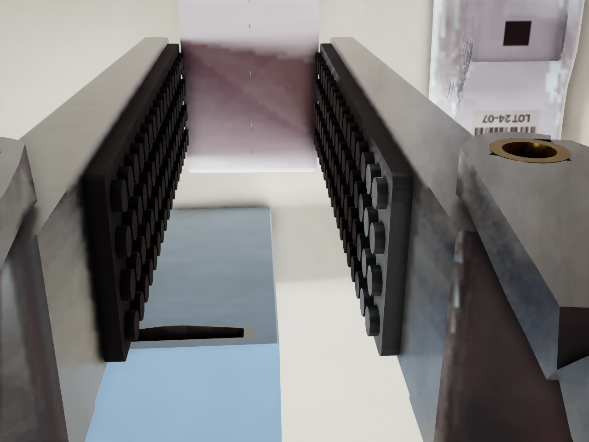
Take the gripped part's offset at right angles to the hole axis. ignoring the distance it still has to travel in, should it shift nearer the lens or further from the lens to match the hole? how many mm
nearer the lens, 7.8 mm

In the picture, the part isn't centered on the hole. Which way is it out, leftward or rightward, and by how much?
Rightward, 17.3 mm

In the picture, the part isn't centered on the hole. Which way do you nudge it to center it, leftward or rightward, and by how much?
Leftward, 17.3 mm
